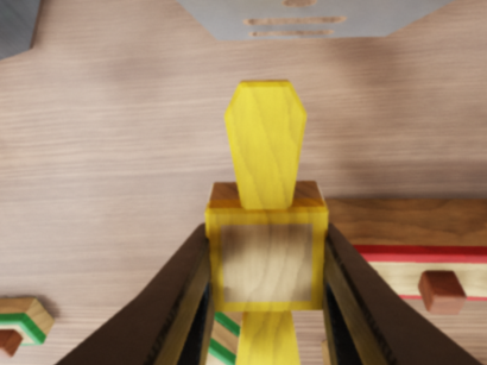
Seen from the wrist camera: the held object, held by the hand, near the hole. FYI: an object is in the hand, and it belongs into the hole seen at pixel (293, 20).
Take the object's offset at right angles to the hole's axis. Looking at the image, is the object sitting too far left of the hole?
Yes
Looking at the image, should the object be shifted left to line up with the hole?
No
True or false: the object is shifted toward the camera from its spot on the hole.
False
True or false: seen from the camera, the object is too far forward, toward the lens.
False
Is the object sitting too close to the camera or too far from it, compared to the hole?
Too far
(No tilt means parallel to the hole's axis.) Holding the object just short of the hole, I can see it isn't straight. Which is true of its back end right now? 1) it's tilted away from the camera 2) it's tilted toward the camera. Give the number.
1
